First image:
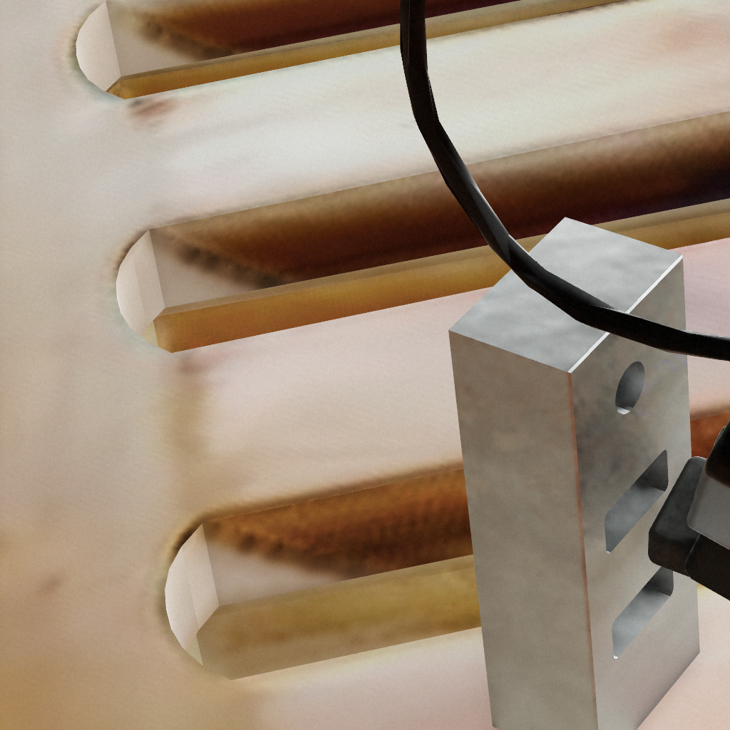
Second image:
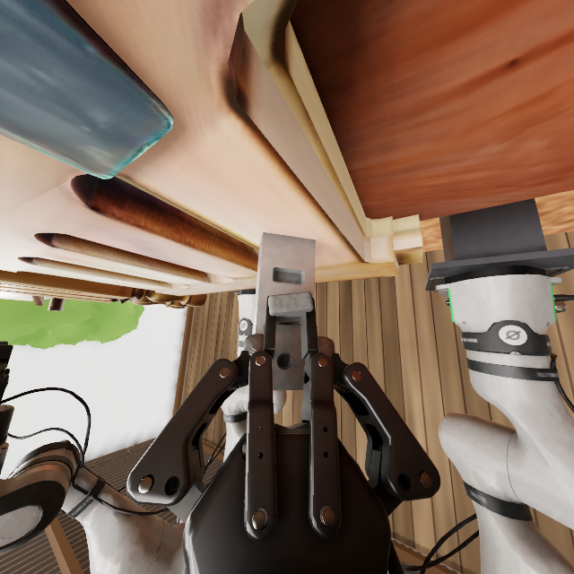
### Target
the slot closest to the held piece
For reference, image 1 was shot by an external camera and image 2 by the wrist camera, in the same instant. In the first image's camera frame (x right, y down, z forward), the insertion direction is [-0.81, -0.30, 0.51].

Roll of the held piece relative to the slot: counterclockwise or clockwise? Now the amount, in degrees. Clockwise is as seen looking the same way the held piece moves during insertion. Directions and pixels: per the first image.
counterclockwise, 9 deg
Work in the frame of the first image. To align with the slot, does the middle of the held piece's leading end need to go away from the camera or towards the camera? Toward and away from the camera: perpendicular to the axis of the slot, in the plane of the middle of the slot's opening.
towards
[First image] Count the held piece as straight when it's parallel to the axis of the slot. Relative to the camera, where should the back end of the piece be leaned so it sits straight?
Toward the camera
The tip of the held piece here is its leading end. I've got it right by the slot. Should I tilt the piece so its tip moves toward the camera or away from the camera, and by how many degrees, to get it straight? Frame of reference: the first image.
Tip away from the camera, 11°
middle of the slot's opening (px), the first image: (636, 501)
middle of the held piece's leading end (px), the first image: (667, 506)
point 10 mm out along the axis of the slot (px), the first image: (672, 514)
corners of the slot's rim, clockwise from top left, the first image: (666, 446), (668, 487), (606, 556), (603, 516)
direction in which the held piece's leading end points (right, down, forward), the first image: [-0.88, -0.33, 0.33]
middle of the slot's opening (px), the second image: (287, 316)
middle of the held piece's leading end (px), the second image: (285, 315)
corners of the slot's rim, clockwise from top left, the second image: (270, 307), (303, 310), (303, 325), (269, 323)
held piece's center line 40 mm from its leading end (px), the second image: (291, 302)
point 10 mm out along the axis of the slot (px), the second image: (289, 316)
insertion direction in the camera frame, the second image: [-0.22, 0.19, 0.96]
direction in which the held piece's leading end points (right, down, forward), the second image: [-0.09, 0.34, 0.94]
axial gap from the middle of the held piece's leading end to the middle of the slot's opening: 7 mm
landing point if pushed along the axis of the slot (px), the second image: (284, 315)
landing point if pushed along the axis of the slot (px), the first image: (642, 496)
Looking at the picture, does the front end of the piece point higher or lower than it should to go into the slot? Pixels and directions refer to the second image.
lower
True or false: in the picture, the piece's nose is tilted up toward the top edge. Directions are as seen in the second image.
False
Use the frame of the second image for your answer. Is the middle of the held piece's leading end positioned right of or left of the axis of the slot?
left
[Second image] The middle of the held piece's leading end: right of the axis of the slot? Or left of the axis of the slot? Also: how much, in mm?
left, 3 mm
